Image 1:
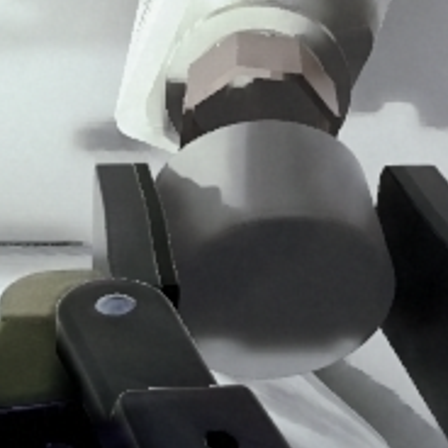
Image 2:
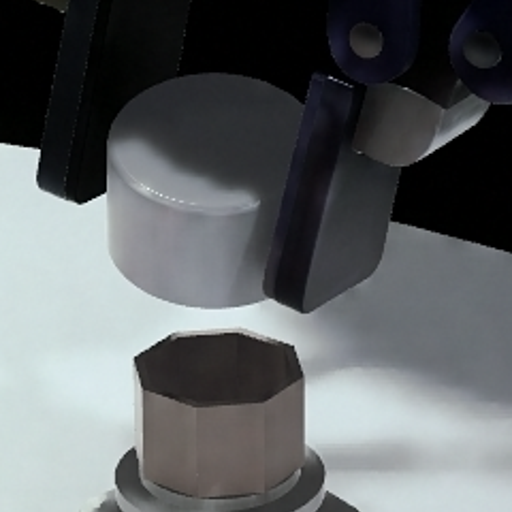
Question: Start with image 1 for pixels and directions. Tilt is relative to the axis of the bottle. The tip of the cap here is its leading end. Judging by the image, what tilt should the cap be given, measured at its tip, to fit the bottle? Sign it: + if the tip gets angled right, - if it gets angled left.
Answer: 8°
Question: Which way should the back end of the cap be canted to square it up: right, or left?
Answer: It should be canted left.
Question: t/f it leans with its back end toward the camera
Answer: false
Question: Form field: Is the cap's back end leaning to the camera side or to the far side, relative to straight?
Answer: The back end leans 13° to the far side.
